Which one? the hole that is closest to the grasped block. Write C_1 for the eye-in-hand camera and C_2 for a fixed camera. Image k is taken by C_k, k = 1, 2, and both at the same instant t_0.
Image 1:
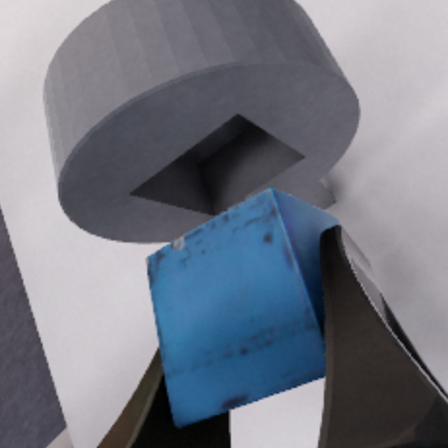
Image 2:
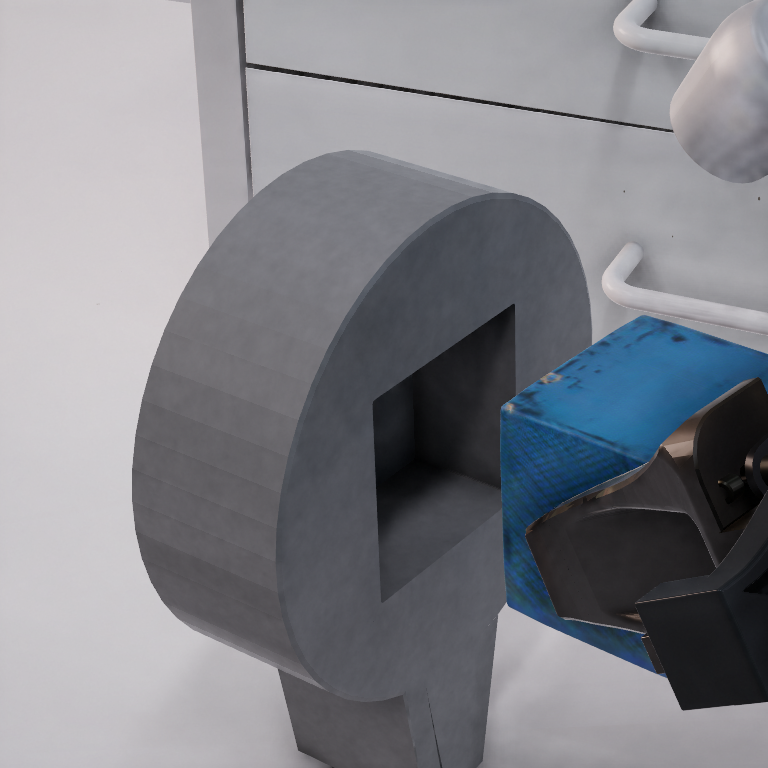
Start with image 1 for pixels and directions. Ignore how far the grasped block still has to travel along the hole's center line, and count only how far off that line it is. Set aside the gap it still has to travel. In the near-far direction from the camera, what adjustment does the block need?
Move it farther from the camera.
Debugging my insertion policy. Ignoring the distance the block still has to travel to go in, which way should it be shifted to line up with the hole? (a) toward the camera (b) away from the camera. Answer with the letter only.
b
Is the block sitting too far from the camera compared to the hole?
No
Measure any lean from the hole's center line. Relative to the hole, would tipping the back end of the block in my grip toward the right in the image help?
Yes
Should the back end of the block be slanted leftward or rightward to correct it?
It should be slanted rightward.
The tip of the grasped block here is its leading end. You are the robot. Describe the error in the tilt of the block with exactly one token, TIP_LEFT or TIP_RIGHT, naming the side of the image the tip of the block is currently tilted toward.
TIP_RIGHT
